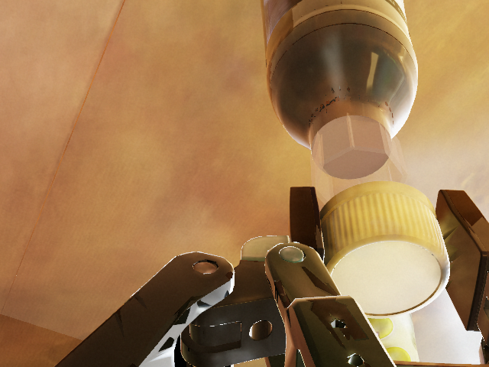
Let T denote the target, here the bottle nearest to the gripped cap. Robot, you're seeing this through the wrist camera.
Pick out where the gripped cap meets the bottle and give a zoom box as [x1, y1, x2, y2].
[259, 137, 489, 367]
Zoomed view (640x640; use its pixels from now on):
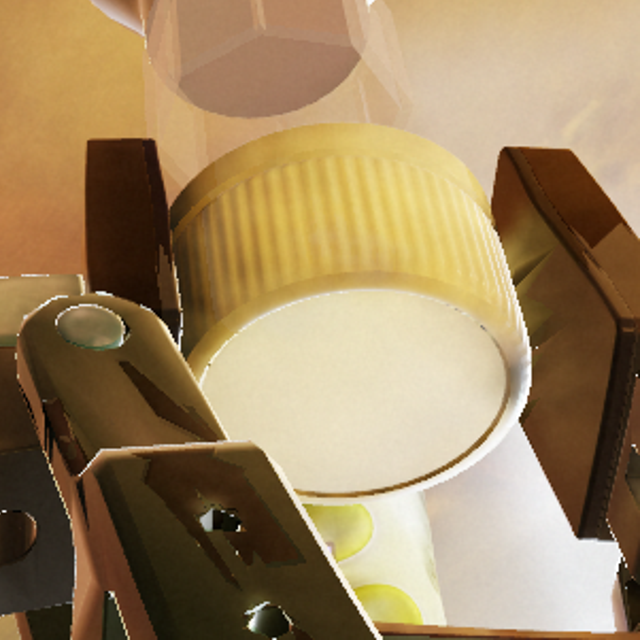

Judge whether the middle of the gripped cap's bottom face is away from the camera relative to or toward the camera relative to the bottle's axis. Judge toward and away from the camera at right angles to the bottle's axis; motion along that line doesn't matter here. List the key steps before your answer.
Leading end at (322, 250), bottle at (277, 128)
Gap along the axis ≈ 15.4 mm
Pushed straight on, it lands at (304, 149)
Its miss has a component of 24.7 px away from the camera
Scale that way ≈ 7.08 px/mm
Offset = 24.7 / 7.08 = 3.5 mm
Answer: Away
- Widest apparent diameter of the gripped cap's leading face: 339 px
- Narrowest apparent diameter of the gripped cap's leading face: 239 px
